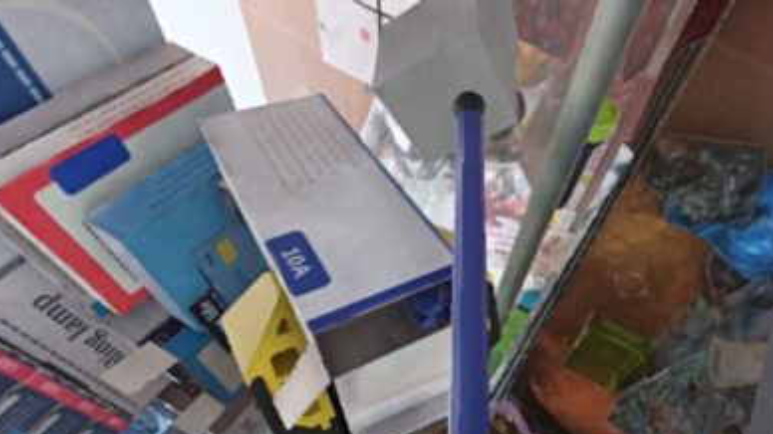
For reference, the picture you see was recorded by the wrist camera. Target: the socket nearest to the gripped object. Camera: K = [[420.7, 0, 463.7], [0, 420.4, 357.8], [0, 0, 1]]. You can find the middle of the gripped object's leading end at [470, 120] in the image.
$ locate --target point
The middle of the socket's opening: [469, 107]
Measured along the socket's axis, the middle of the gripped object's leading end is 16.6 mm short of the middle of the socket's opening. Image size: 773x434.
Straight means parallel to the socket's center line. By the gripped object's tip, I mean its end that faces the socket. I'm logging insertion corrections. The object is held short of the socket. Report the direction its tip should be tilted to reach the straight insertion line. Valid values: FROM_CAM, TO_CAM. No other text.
FROM_CAM
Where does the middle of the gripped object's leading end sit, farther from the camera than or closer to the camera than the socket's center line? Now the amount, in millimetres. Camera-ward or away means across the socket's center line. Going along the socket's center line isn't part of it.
closer, 7.5 mm
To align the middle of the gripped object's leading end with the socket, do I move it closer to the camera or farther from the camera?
farther
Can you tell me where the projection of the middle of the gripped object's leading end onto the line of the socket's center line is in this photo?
[468, 142]
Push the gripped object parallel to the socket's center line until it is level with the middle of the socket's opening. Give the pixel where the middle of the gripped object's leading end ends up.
[470, 85]
